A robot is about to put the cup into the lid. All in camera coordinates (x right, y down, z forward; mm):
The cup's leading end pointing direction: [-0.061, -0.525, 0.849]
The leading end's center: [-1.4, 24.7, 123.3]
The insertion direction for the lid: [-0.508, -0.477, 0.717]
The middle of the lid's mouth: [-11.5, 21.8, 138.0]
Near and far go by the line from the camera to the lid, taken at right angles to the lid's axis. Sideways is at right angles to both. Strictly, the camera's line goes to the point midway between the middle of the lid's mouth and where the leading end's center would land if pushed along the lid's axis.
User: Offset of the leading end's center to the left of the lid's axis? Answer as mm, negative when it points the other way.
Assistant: -3.9

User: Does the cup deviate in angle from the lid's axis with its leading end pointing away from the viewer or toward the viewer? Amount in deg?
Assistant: 14° away

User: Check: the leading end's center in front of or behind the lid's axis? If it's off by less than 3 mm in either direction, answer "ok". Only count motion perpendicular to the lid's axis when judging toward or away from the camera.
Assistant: in front

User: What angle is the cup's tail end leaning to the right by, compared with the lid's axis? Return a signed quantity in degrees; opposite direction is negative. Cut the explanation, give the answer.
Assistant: -23
